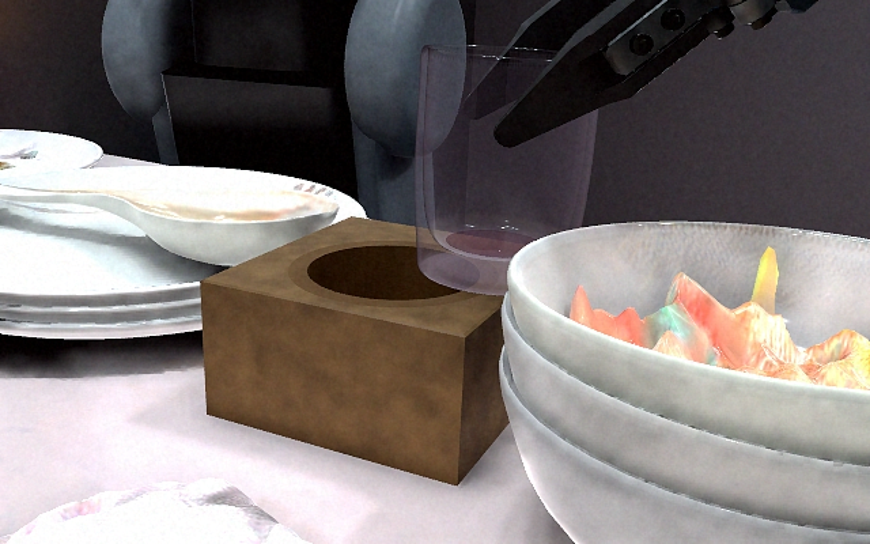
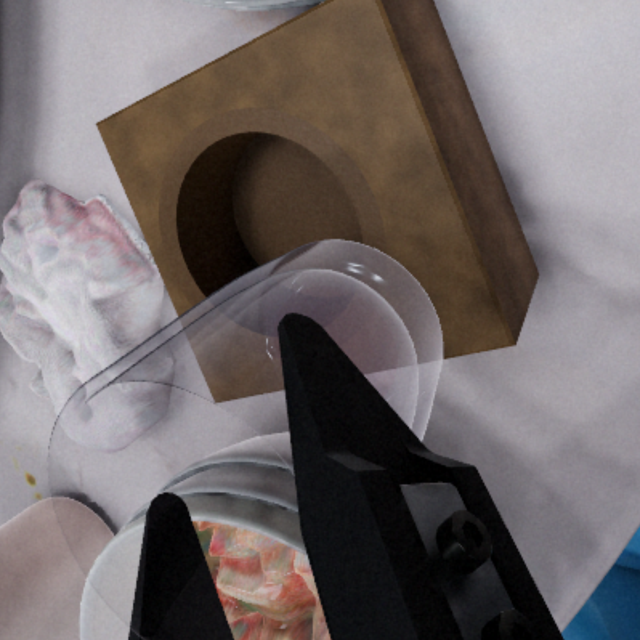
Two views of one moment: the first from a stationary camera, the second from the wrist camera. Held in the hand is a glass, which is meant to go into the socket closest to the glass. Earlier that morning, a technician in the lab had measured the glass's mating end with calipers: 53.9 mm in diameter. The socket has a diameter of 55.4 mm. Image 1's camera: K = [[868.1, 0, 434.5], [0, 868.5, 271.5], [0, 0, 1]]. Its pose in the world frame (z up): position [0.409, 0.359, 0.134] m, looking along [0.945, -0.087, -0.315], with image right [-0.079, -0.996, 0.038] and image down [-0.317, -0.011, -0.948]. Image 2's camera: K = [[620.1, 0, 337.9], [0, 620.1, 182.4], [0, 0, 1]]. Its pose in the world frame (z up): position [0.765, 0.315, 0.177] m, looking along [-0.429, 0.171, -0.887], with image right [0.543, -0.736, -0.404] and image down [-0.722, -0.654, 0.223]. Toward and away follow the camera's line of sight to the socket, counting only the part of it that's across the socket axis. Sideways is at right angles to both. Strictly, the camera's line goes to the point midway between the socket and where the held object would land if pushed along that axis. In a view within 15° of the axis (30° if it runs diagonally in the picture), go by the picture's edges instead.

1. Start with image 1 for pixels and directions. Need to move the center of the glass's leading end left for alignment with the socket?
Yes
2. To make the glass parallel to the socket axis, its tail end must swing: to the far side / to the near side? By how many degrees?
1° to the near side
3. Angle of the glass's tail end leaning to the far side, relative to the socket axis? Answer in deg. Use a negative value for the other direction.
1
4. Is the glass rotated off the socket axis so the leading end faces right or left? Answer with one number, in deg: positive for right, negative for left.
-1
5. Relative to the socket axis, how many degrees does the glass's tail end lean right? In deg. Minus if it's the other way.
1
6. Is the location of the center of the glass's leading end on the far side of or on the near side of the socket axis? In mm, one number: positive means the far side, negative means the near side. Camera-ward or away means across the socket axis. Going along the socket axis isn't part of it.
1
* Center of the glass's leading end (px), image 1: (492,271)
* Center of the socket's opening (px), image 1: (394,270)
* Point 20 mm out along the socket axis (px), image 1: (395,210)
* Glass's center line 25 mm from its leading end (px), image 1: (499,195)
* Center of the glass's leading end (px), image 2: (348,330)
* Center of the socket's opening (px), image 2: (263,238)
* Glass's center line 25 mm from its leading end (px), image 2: (305,383)
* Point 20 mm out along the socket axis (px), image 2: (219,264)
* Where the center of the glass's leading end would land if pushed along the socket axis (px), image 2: (349,329)
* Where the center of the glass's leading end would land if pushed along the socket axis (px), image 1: (492,273)
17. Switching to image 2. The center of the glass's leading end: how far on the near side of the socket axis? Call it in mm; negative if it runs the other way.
3
